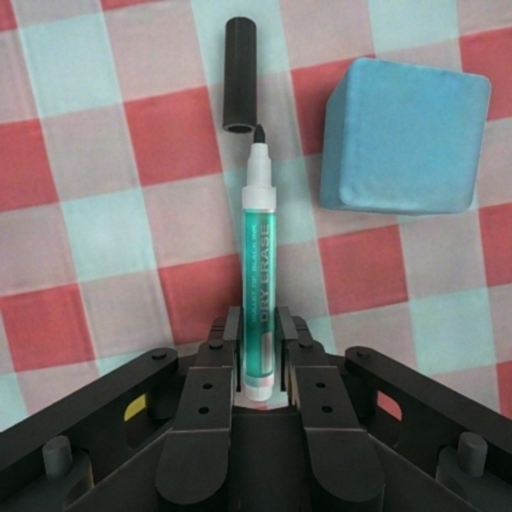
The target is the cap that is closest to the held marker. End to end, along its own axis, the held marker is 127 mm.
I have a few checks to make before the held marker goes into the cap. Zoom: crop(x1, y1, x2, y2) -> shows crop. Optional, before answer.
crop(190, 80, 310, 200)
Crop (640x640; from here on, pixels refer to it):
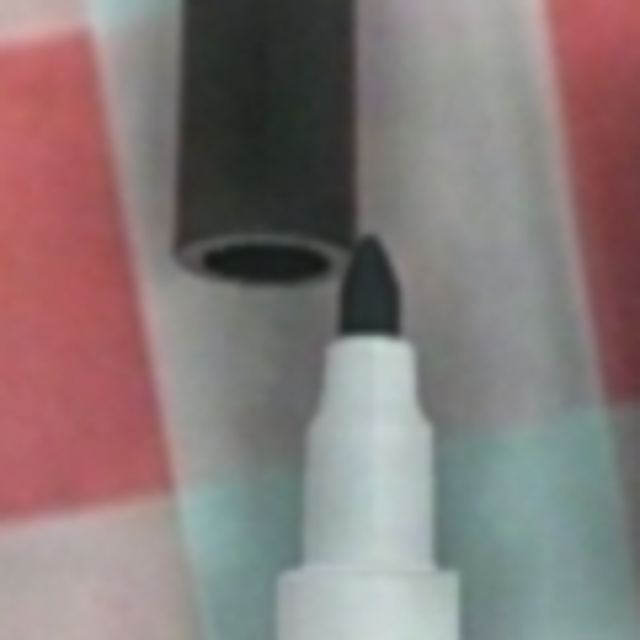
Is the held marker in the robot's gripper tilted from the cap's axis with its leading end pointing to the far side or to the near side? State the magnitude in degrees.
near side, 5 degrees
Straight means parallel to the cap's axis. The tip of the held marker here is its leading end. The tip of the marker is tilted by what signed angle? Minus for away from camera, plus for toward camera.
+5°
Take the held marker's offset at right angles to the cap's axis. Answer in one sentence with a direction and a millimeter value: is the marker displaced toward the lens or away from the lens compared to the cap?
It is displaced 10.0 mm toward the lens.
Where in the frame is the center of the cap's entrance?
(266, 262)
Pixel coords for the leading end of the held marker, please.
(370, 236)
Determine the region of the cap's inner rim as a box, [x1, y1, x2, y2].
[203, 243, 330, 280]
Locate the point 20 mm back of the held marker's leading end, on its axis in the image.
(369, 493)
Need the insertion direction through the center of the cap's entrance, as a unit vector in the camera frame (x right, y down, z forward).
[0.02, -0.99, -0.10]
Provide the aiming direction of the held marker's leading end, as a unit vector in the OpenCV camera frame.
[0.00, -0.98, -0.19]
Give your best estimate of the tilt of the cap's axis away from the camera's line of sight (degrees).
74 degrees
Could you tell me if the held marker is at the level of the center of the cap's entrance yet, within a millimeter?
yes
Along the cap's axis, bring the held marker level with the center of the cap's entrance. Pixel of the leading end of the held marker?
(370, 228)
